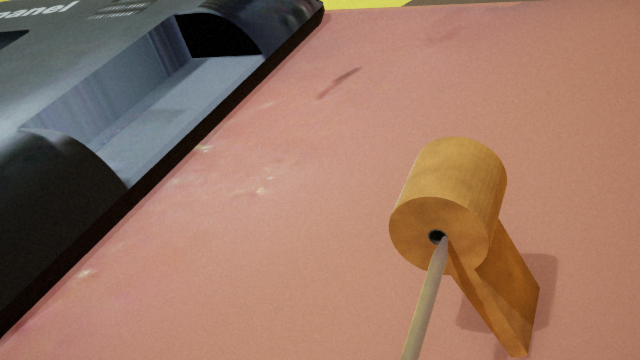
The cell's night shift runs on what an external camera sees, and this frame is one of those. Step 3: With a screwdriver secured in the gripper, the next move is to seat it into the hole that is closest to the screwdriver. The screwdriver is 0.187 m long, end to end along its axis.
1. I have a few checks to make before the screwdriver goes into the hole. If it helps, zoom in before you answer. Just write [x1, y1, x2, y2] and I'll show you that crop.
[400, 210, 520, 330]
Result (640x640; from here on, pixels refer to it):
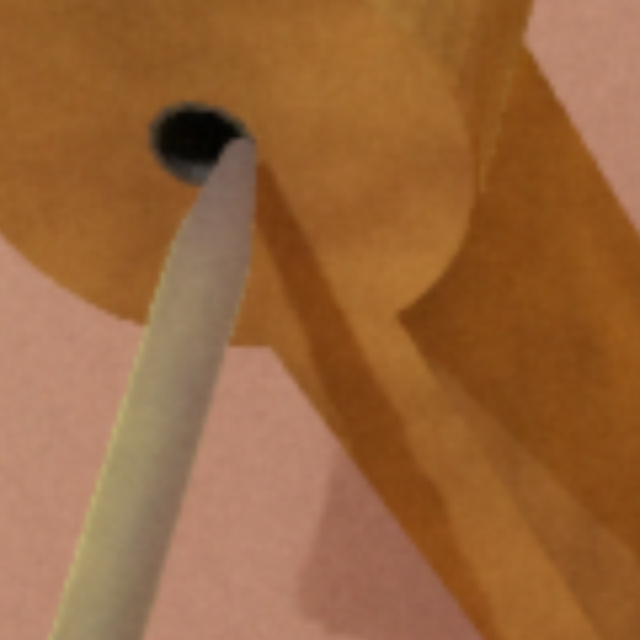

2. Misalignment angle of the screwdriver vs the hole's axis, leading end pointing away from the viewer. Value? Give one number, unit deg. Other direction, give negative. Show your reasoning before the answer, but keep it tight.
If it were straight, the screwdriver would be seen about 42° from end-on
It's seen about 45° from end-on
Its tail end leans 45 - 42 = 3° away from the viewer, so its leading end points toward the viewer
=> -3

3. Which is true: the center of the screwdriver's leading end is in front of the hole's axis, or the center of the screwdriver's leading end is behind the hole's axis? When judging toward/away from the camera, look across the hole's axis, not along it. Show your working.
Leading end at (242, 149), hole at (201, 145)
Gap along the axis ≈ 0.2 mm
Pushed straight in, it lands at (243, 147)
Its miss has a component of 12.0 px toward the viewer
Scale that way ≈ 14.01 px/mm
Offset = 12.0 / 14.01 = 0.9 mm
=> In front

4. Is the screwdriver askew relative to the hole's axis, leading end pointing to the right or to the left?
Left

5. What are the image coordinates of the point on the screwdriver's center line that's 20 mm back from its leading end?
(160, 425)

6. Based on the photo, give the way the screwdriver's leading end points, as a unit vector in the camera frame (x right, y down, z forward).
[0.32, -0.62, 0.71]

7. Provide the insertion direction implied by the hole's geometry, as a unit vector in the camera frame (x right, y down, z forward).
[0.34, -0.58, 0.74]

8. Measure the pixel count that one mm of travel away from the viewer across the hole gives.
14.0

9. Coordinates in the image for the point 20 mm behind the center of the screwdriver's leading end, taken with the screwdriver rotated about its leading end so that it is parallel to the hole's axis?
(153, 409)
